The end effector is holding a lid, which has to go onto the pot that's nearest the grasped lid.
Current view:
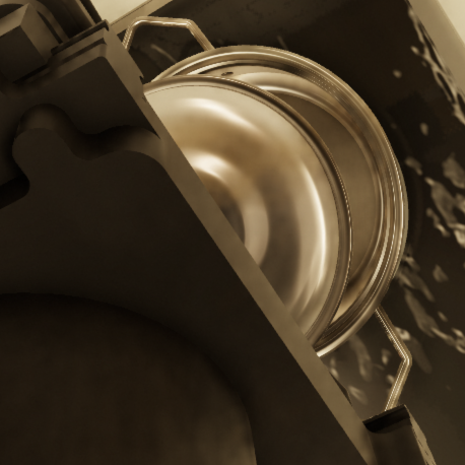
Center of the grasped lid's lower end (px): (194,229)
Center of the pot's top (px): (238,203)
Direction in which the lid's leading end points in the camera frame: [0.25, 0.17, 0.95]
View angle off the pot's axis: 18 degrees
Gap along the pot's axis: 17.7 mm
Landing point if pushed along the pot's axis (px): (214,225)
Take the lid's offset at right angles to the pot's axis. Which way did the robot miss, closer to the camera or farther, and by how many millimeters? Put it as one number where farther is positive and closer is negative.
+9.0 mm
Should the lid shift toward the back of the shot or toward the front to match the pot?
Toward the front
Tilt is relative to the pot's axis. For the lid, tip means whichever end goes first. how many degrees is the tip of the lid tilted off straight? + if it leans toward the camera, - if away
-7°
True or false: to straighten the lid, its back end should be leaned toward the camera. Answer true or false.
false
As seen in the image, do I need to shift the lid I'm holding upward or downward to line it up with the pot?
upward
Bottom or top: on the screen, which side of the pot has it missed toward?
bottom
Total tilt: 7 degrees
